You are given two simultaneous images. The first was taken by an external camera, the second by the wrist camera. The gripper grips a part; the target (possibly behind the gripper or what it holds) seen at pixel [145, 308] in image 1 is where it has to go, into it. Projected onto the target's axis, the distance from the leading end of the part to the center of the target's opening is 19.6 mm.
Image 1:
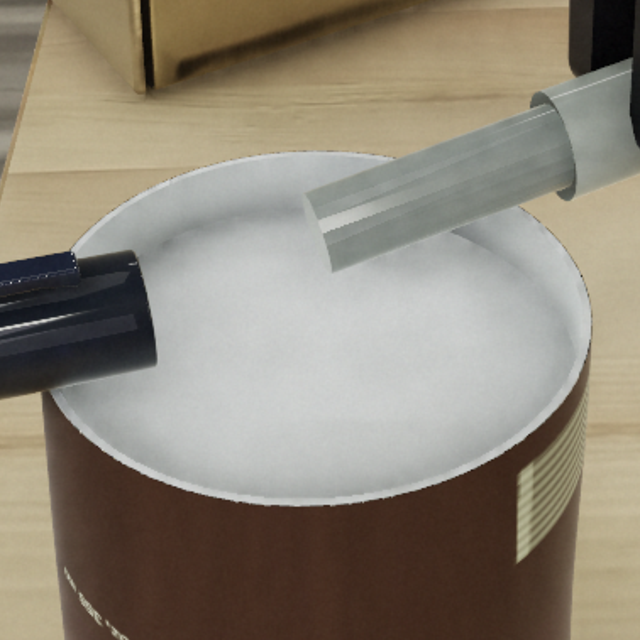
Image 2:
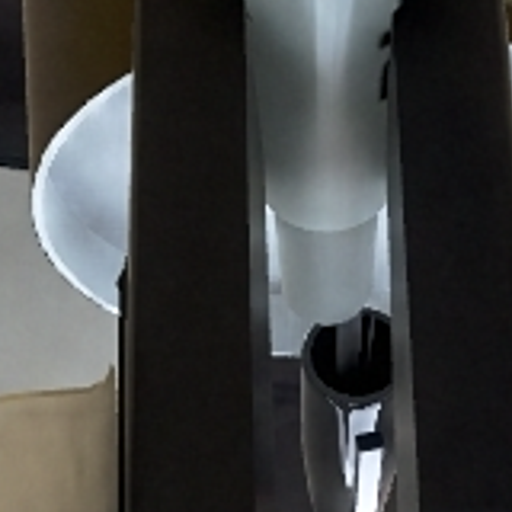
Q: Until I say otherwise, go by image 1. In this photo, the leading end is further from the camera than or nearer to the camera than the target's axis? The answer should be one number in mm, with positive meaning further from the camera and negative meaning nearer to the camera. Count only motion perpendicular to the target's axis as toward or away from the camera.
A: 1

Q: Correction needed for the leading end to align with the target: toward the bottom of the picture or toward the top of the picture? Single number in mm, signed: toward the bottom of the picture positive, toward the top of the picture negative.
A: 4

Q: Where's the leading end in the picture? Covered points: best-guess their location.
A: (316, 234)

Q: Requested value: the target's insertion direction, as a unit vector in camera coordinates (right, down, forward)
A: [-0.97, 0.22, -0.12]

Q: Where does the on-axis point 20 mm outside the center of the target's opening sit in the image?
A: (330, 271)

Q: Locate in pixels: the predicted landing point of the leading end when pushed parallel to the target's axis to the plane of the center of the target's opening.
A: (136, 269)

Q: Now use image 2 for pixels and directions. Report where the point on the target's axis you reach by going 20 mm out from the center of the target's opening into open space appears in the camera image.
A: (363, 257)

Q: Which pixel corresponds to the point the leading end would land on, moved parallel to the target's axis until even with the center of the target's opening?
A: (324, 374)

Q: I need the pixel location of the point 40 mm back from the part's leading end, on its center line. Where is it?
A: (325, 80)

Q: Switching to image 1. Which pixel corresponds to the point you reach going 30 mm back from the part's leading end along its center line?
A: (582, 136)

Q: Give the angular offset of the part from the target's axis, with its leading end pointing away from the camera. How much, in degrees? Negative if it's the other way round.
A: 5.5

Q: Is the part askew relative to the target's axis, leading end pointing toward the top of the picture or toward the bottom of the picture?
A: down

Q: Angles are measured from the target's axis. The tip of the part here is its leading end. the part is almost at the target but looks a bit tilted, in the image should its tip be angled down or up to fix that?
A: its tip should be angled up.

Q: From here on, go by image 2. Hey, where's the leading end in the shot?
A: (326, 281)

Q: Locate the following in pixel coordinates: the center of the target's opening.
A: (357, 353)
